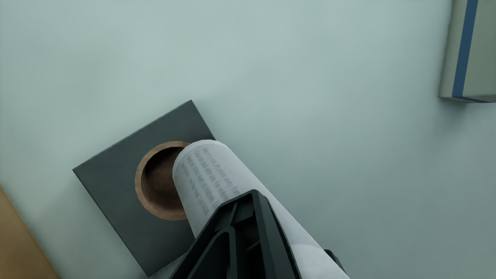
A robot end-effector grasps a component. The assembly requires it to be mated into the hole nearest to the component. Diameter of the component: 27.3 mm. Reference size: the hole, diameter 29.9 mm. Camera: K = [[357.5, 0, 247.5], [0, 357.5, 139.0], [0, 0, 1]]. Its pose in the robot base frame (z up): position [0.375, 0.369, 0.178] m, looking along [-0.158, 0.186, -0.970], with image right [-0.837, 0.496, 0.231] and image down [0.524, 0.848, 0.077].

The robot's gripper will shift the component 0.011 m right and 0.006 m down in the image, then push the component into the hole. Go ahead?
Not yet. That move goes the wrong way. Tilt the component's back end 7 degrees left and 13 degrees up in the image, pivoting on its leading end. Shift the component 0.011 m left and 0.006 m down in the image. Then push it straight in.
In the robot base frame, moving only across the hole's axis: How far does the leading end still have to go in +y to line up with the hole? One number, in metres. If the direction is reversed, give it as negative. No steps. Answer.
-0.001
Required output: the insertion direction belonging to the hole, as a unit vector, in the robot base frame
[0.00, 0.00, -1.00]
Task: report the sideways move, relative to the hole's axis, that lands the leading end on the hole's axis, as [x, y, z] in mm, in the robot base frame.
[12.6, -0.7, 0.0]
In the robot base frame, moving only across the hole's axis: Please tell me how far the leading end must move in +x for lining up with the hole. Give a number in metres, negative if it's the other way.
0.013
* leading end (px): (203, 168)
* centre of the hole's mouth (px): (176, 181)
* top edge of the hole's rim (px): (176, 146)
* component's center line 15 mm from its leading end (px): (212, 182)
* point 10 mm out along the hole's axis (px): (177, 185)
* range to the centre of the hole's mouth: 15.9 cm
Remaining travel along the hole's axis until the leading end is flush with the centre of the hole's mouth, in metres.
Can't tell exactly from nearly end-on: roughly 0.000 to 0.013 m. A side view would help.
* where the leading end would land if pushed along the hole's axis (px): (202, 166)
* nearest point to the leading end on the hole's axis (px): (177, 183)
